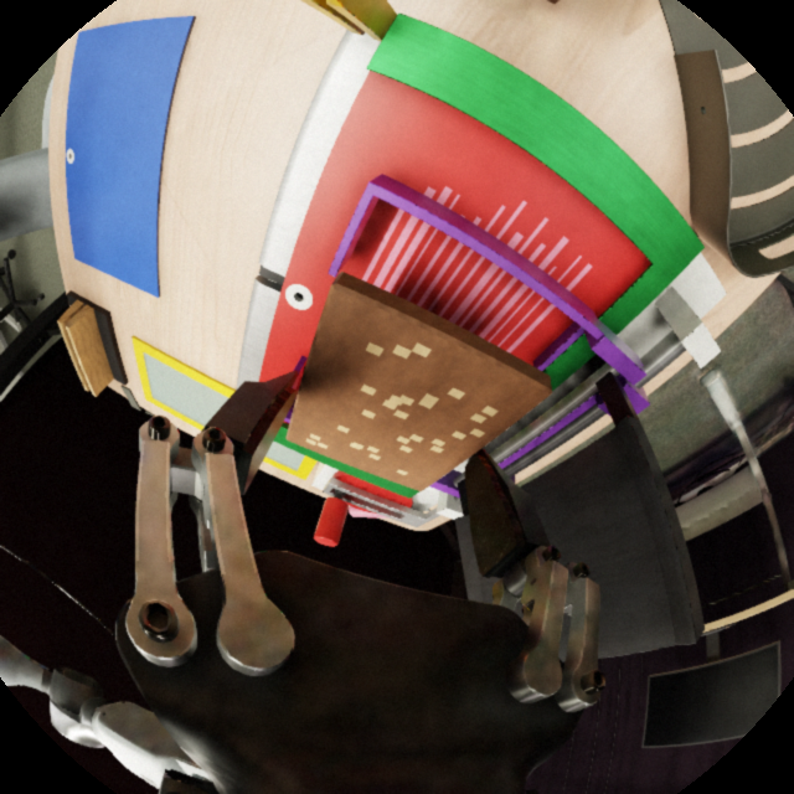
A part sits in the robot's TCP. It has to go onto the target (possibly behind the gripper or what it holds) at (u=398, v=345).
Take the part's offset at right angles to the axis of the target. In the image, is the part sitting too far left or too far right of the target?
Right

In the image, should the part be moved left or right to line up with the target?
Left

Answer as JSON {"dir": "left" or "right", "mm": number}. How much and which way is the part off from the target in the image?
{"dir": "right", "mm": 6.1}

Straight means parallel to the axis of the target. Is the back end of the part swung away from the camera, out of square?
Yes

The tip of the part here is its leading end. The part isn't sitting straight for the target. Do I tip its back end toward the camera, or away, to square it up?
Toward

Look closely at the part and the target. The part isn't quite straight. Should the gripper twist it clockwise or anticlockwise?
clockwise
